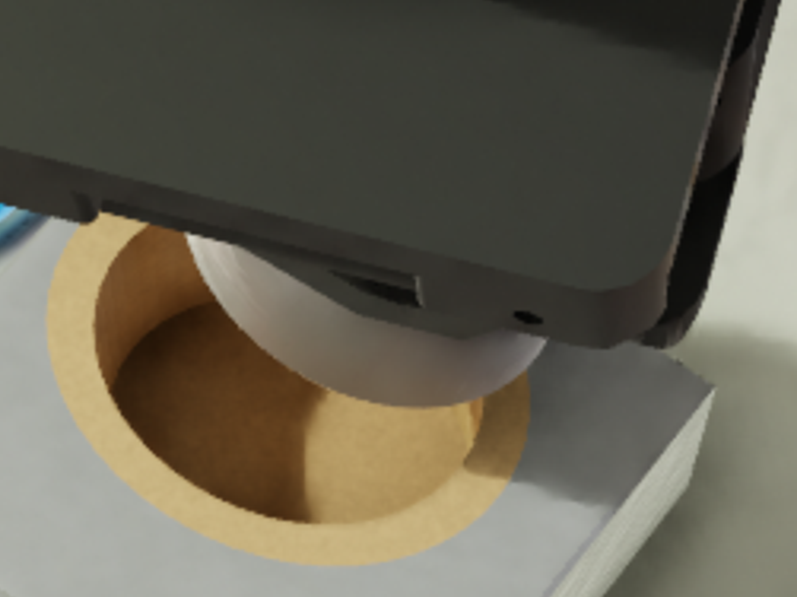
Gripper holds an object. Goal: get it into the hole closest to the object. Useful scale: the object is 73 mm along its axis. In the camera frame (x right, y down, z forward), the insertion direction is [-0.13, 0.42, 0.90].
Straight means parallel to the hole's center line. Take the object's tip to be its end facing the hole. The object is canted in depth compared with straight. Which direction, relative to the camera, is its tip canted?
Away from the camera
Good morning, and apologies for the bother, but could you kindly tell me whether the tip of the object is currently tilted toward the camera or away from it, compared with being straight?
Away
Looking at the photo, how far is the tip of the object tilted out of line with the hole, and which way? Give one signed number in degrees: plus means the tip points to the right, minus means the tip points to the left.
-7°
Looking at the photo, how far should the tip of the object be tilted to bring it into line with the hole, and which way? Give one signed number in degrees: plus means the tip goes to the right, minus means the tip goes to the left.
7°
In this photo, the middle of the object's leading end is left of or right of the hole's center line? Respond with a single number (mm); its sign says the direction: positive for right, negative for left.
10
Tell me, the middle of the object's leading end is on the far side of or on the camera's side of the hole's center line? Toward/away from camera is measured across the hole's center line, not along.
Far side
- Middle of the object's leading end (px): (372, 236)
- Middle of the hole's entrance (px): (289, 356)
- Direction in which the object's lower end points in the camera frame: [-0.26, 0.27, 0.93]
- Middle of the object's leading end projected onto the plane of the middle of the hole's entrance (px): (369, 290)
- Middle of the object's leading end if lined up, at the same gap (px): (288, 304)
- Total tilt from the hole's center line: 11 degrees
